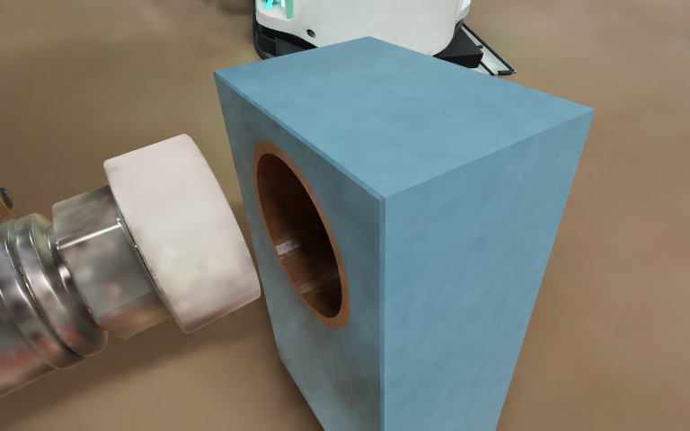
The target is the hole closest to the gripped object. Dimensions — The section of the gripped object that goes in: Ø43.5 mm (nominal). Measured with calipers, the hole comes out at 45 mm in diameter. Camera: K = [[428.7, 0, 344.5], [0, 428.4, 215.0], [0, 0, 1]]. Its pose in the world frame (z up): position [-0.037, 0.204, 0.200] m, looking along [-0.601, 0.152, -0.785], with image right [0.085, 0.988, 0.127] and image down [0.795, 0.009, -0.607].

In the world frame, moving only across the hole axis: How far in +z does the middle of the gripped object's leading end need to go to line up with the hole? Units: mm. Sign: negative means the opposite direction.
-4
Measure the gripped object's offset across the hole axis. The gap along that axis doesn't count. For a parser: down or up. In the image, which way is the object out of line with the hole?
up
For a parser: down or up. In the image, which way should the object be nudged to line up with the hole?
down
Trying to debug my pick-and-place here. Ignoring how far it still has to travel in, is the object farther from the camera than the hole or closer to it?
Farther
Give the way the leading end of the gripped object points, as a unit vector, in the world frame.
[-0.46, 0.88, 0.07]
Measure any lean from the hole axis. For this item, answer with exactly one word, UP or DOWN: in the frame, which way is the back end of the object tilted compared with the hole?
DOWN
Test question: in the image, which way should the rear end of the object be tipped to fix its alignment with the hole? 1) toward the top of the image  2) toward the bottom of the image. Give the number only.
1
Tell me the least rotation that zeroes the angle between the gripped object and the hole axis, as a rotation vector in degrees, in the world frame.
[-4, -2, 0]
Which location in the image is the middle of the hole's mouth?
(294, 237)
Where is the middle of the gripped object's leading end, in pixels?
(222, 217)
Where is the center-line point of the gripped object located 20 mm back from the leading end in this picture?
(140, 252)
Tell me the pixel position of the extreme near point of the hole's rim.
(326, 230)
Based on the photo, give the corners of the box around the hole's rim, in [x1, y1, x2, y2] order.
[256, 153, 341, 318]
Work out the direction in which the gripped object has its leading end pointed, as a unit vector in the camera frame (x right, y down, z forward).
[0.84, -0.40, 0.36]
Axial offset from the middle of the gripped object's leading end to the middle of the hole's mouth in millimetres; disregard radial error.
15 mm
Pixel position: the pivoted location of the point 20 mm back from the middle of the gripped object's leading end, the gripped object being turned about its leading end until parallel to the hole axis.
(138, 249)
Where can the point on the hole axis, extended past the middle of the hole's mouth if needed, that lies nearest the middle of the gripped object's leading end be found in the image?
(241, 260)
